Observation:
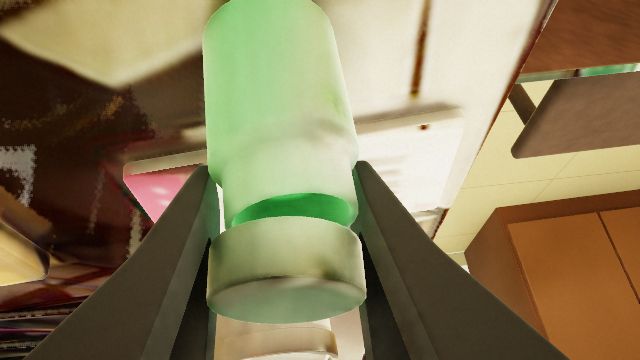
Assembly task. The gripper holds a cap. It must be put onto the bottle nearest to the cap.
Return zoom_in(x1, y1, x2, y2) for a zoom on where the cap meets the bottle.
zoom_in(180, 130, 410, 360)
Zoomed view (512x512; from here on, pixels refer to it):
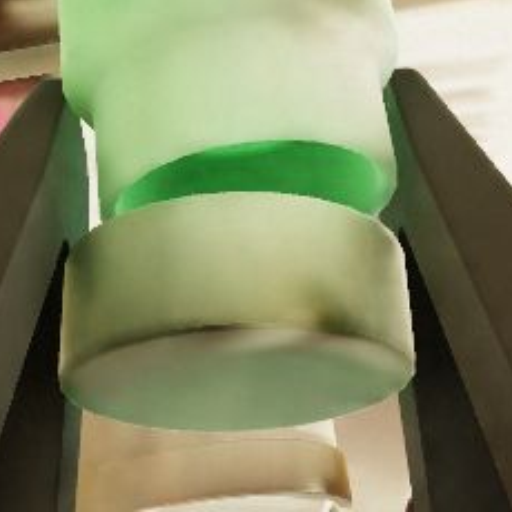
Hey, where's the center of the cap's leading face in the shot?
[236, 264]
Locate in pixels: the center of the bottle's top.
[251, 207]
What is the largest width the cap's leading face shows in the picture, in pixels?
337 px
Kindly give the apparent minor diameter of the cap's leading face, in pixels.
133 px
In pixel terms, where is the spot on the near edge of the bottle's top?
[243, 135]
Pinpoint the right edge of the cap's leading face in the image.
[403, 255]
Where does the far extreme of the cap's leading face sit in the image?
[244, 322]
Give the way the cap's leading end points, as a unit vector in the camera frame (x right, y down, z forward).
[-0.06, -0.86, 0.51]
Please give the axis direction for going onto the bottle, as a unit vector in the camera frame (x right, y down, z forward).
[-0.15, -0.86, 0.49]
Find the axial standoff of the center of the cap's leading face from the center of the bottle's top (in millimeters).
1.7 mm
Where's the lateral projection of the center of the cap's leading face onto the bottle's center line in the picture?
[253, 226]
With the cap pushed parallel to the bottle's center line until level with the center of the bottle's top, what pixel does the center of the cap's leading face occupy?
[234, 246]
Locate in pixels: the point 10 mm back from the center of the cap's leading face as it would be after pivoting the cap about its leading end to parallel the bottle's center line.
[249, 375]
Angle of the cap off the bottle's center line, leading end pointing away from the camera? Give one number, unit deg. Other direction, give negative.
1.1
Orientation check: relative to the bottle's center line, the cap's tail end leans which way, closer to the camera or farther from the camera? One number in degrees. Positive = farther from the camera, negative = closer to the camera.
-1.1
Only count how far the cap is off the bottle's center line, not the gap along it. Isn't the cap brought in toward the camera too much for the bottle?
No
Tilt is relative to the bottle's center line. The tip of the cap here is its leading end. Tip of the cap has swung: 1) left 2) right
2
